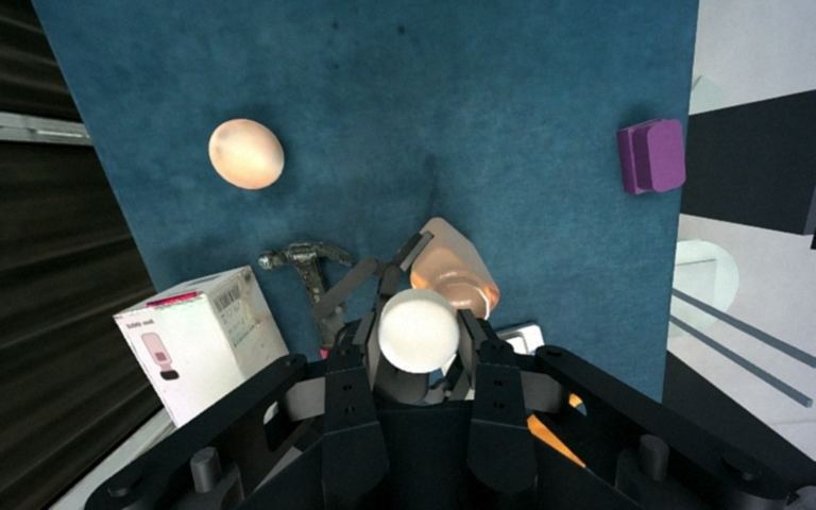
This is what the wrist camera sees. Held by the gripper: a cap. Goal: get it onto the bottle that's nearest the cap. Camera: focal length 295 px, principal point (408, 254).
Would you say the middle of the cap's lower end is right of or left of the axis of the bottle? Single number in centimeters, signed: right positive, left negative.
-2.4

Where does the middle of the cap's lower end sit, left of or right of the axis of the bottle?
left

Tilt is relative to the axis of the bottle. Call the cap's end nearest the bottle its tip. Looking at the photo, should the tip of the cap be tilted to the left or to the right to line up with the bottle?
To the right.

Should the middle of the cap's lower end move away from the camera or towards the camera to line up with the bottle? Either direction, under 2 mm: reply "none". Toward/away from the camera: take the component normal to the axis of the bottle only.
away

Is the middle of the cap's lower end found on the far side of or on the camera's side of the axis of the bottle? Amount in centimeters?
camera's side, 0.4 cm
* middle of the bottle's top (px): (459, 309)
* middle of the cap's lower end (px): (418, 323)
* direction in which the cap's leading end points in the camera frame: [0.01, -0.27, 0.96]
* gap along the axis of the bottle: 2.0 cm
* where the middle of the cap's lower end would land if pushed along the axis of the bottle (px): (419, 306)
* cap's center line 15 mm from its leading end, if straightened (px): (417, 338)
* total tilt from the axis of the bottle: 3 degrees
